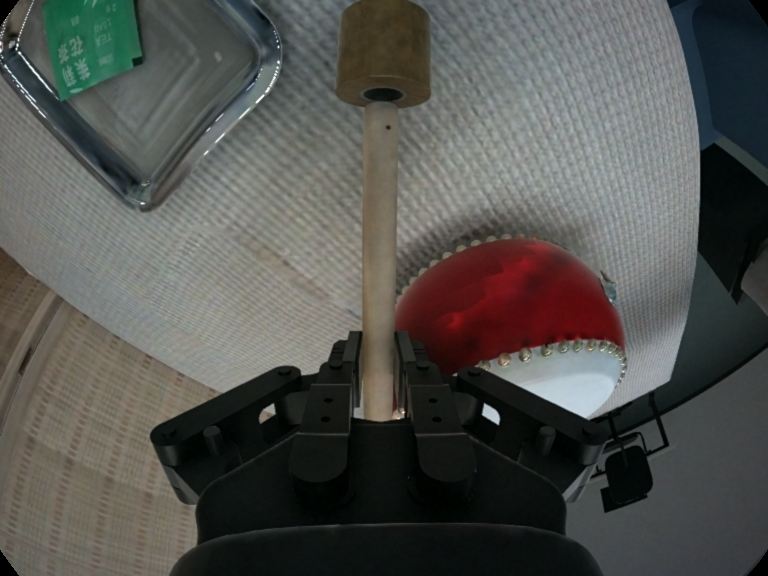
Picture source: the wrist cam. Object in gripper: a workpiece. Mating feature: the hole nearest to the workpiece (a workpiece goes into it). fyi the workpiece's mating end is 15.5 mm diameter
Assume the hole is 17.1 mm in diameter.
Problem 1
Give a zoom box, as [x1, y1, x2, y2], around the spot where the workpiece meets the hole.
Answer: [290, 80, 440, 230]
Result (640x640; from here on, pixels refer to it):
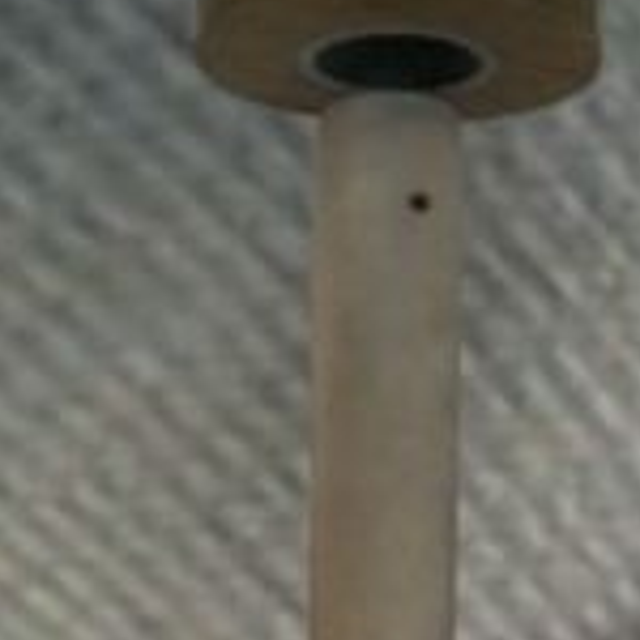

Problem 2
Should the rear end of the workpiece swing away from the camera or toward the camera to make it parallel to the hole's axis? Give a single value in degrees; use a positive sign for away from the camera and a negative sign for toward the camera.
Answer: 0

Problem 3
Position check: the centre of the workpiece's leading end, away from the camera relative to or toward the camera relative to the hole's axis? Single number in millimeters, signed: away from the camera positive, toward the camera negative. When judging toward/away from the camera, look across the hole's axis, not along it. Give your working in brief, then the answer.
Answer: Leading end at (389, 107), hole at (398, 63)
Gap along the axis ≈ 2.2 mm
Pushed straight in, it lands at (390, 89)
Its miss has a component of 26.1 px away from the camera
Scale that way ≈ 3.17 px/mm
Offset = 26.1 / 3.17 = 8.2 mm
Answer: 8.2

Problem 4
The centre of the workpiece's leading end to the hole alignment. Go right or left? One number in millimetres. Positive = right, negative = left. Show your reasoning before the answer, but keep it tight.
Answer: Leading end at (389, 107), hole at (398, 63)
Gap along the axis ≈ 2.2 mm
Pushed straight in, it lands at (390, 89)
Its miss has a component of 7.0 px left
Scale that way ≈ 9.63 px/mm
Offset = 7.0 / 9.63 = 0.7 mm
Answer: 0.7

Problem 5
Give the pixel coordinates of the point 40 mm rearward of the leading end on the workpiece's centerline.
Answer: (384, 466)

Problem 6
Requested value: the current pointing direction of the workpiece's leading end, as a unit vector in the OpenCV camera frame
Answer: [0.01, -0.97, -0.23]

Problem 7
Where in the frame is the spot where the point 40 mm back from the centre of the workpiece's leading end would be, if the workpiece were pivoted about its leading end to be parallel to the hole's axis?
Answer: (380, 466)

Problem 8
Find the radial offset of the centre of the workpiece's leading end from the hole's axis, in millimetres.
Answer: 8.3 mm
